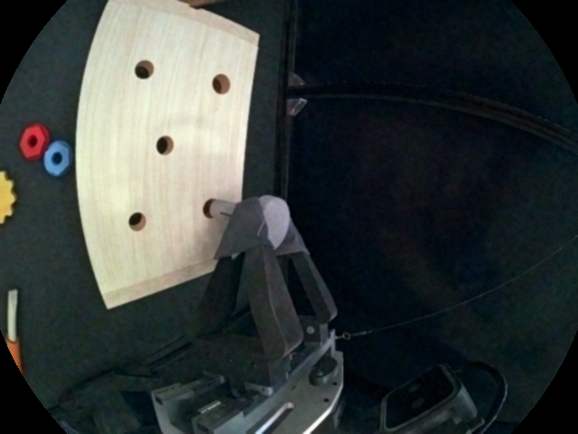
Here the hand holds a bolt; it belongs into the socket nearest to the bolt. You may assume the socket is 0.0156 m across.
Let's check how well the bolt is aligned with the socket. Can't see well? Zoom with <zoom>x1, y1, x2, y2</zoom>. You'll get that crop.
<zoom>140, 180, 240, 280</zoom>
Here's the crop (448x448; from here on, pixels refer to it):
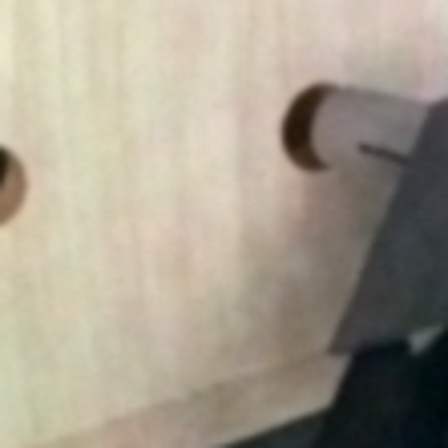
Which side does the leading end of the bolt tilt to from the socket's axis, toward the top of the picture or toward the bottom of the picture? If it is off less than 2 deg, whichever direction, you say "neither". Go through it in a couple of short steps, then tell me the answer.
Leading end at x=343, y=127
10 mm back along its center line: x=382, y=138
If it were straight, that would be at x=376, y=141
The difference has a component of 5.0 px toward the top of the picture
At about 6.15 px/mm, that's 5.0 / 6.15 = 0.8 mm
Its tail end leans asin(0.8 / 10) = 5° that way, so its leading end points toward the bottom of the picture
Final answer: Down
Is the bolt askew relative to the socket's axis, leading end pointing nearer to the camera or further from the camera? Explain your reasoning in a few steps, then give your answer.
Leading end at x=343, y=127
10 mm back along its center line: x=382, y=138
If it were straight, that would be at x=376, y=141
The difference has a component of 4.0 px further from the camera
At about 4.71 px/mm, that's 4.0 / 4.71 = 0.8 mm
Its tail end leans asin(0.8 / 10) = 5° that way, so its leading end points nearer to the camera
Final answer: Nearer
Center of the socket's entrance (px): x=320, y=127
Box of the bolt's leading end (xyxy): [310, 85, 374, 169]
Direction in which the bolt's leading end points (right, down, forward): [-0.85, -0.21, 0.48]
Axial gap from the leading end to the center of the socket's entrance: 4.0 mm
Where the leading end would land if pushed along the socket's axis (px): x=330, y=122
